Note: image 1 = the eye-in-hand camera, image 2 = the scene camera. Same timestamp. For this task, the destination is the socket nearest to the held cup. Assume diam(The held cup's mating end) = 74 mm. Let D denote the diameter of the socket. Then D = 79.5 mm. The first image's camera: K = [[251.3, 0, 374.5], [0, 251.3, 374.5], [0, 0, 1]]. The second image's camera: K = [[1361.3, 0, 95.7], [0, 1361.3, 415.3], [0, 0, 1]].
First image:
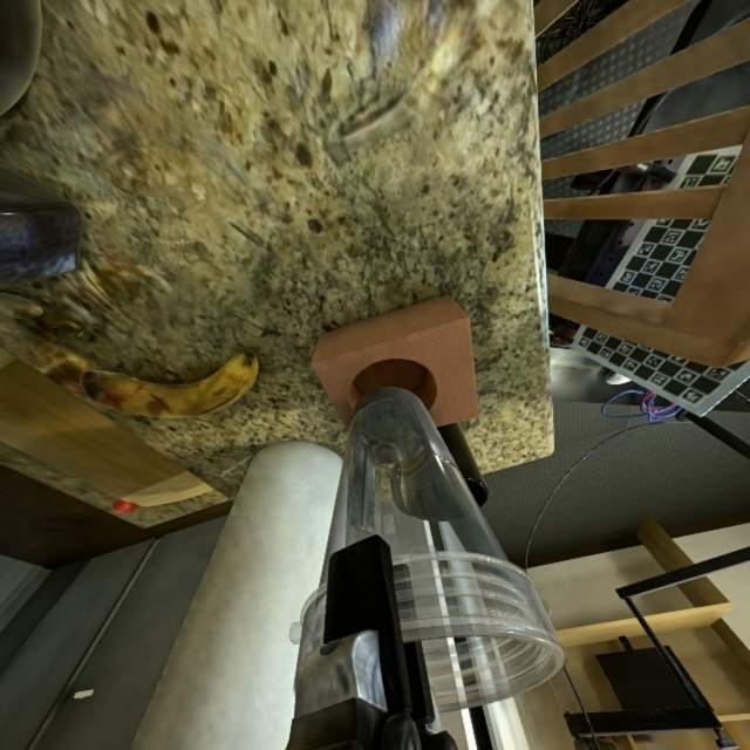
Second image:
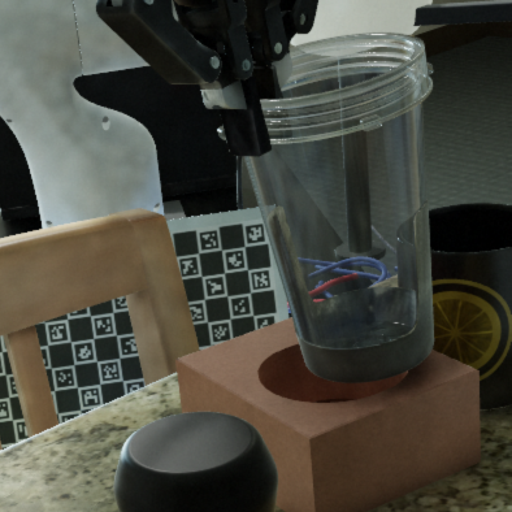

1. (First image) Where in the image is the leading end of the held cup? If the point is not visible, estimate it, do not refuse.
(388, 417)

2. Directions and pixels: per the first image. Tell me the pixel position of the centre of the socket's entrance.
(393, 396)

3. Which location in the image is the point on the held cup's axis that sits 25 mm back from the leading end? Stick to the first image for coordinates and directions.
(391, 436)

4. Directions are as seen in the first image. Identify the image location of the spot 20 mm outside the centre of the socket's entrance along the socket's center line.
(395, 411)

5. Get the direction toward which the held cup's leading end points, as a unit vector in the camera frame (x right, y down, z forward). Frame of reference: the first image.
[-0.05, -0.48, 0.88]

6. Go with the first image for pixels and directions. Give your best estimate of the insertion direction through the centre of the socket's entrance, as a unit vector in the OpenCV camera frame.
[-0.05, -0.57, 0.82]

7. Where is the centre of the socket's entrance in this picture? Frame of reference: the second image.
(332, 368)

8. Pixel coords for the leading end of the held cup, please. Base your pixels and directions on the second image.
(369, 353)

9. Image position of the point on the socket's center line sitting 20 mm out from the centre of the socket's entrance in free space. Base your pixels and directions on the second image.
(329, 335)

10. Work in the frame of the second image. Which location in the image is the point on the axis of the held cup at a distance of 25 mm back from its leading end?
(362, 312)

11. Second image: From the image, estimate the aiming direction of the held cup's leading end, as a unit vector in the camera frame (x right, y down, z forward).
[0.24, 0.86, 0.45]

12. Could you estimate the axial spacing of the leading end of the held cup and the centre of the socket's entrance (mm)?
6

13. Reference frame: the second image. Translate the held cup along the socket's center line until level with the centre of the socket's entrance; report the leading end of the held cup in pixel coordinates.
(369, 364)

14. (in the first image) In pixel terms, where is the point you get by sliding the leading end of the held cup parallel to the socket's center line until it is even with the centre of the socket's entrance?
(387, 412)

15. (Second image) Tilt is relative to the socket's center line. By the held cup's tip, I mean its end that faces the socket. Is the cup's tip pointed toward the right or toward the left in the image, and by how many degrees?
Toward the right, 6°

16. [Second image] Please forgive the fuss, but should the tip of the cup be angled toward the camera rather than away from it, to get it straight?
Yes

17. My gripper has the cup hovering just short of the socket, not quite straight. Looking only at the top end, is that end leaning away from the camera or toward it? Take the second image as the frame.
Toward the camera.

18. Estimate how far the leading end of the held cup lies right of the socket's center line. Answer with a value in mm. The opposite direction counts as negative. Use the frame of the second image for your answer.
20
